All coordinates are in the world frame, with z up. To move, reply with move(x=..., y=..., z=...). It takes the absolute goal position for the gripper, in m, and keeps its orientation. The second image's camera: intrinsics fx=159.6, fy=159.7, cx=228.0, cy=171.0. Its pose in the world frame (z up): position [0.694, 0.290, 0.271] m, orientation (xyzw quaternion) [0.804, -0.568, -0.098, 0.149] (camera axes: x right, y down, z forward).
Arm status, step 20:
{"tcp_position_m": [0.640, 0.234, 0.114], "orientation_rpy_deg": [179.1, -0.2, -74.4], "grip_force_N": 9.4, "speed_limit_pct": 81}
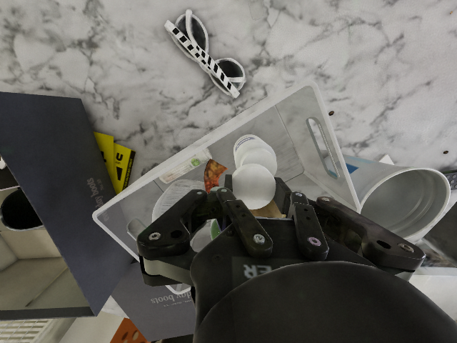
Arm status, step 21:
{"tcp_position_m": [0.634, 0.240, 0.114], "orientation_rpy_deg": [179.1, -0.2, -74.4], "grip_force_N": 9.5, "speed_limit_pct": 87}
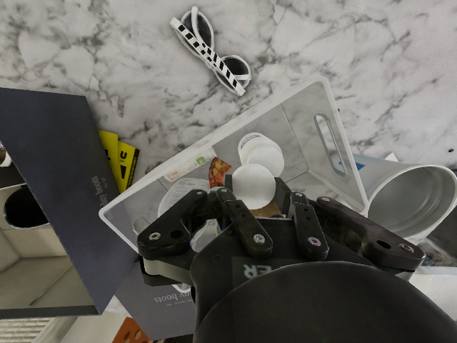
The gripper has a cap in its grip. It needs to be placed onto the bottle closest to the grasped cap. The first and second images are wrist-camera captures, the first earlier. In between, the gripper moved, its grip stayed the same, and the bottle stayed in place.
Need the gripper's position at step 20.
[0.640, 0.234, 0.114]
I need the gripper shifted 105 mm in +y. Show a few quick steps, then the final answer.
Now at [0.634, 0.240, 0.114]
Move by [0.000, 0.105, 0.000]
x: 0.634 + 0.000 = 0.634
y: 0.240 + 0.105 = 0.345
z: 0.114 + 0.000 = 0.114
Answer: move(x=0.634, y=0.345, z=0.114)
